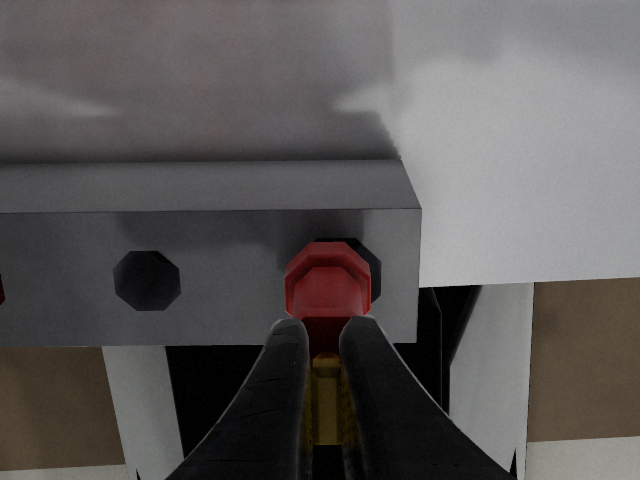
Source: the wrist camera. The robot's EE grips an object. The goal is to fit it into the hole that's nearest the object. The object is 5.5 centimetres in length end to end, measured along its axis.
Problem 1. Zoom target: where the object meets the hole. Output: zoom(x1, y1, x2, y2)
zoom(210, 130, 550, 470)
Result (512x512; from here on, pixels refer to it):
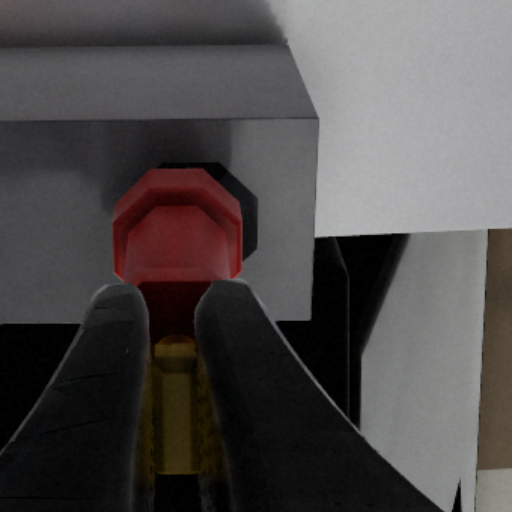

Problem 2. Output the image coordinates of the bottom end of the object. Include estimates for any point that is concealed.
(177, 224)

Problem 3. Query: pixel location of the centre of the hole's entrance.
(190, 224)

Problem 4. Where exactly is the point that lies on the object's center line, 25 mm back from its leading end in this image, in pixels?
(177, 297)

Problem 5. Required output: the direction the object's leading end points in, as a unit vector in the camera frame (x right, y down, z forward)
[0.01, -0.33, 0.94]

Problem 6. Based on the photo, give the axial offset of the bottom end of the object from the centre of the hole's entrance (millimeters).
6

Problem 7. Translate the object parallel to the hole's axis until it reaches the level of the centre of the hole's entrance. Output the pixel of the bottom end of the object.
(177, 208)

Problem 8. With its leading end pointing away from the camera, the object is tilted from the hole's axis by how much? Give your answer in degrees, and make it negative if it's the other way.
+2

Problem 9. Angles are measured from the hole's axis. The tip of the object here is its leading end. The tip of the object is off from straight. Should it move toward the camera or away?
toward

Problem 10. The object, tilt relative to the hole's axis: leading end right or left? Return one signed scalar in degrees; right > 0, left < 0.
+1

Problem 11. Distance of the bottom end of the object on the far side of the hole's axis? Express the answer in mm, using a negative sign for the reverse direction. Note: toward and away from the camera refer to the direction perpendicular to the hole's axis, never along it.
-3

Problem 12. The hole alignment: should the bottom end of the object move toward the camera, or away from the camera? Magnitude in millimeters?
3 mm away

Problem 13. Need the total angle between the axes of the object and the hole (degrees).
2
